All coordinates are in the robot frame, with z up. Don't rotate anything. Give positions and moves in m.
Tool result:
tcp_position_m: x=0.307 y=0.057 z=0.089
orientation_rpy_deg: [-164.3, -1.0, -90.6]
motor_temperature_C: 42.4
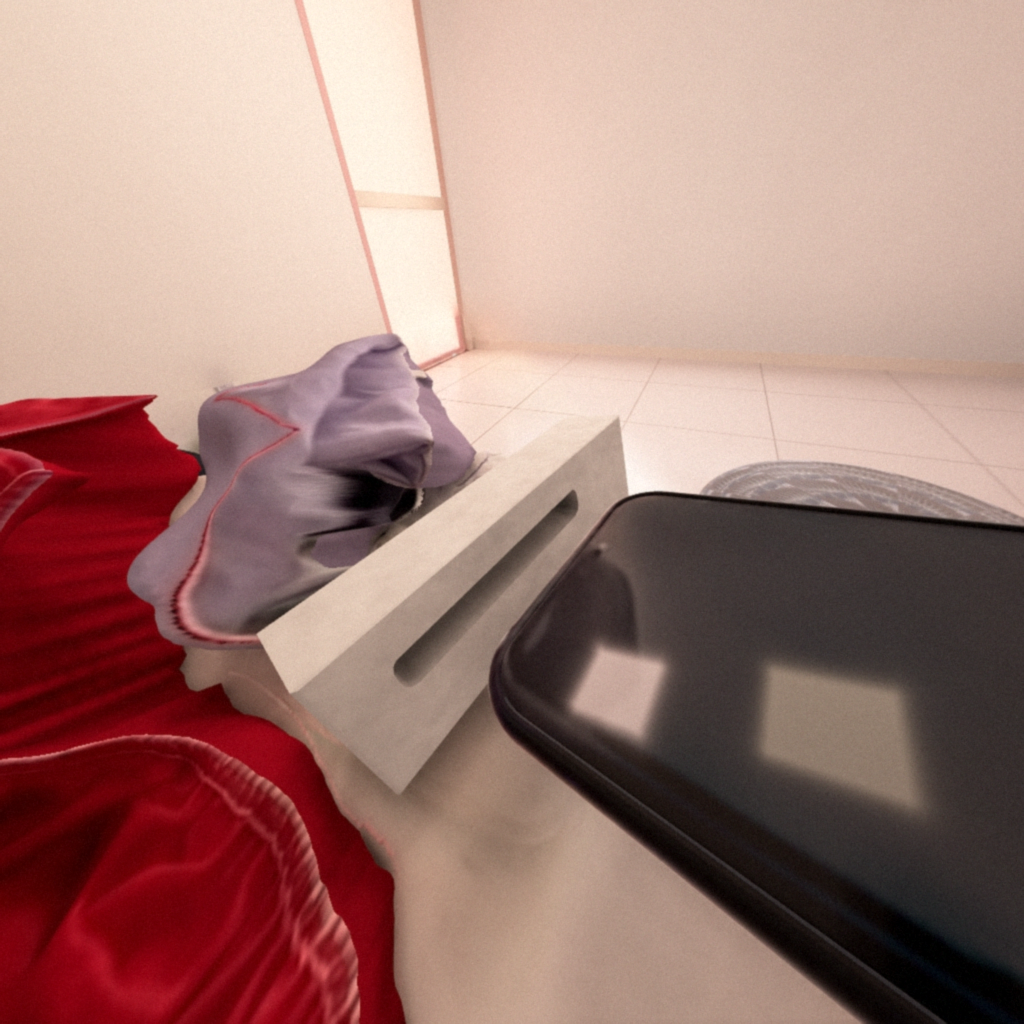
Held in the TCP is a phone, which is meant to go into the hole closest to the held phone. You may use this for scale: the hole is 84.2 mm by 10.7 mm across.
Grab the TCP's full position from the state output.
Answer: x=0.307 y=0.057 z=0.089
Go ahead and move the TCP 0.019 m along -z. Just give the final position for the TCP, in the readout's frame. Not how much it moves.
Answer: x=0.307 y=0.057 z=0.070
